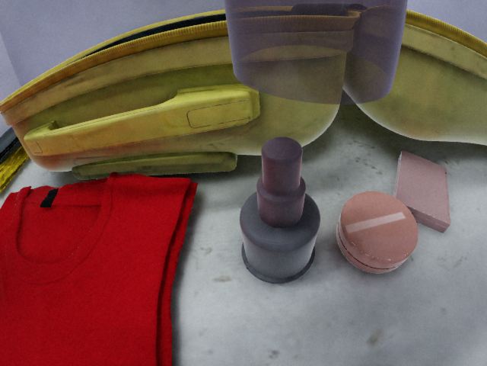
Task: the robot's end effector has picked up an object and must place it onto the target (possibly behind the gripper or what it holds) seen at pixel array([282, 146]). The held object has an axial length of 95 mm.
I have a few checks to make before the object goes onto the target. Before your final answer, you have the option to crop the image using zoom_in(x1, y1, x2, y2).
zoom_in(210, 0, 450, 240)
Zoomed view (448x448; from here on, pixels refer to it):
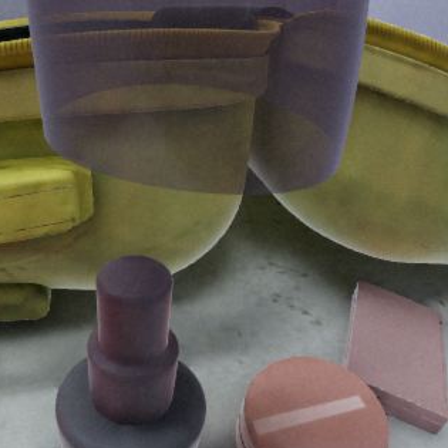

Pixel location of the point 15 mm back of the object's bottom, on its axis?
(196, 36)

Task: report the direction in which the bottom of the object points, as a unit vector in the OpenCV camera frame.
[0.10, 0.65, 0.75]

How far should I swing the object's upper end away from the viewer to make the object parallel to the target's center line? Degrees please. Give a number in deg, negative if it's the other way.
4

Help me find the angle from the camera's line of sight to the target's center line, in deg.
54 degrees

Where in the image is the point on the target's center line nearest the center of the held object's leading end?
(132, 122)

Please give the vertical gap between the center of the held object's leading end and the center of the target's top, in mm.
31 mm

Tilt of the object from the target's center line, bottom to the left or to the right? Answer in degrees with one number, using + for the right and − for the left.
-1

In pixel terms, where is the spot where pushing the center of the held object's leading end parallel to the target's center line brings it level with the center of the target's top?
(184, 271)

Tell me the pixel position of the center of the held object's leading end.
(193, 122)

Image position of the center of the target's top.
(134, 273)
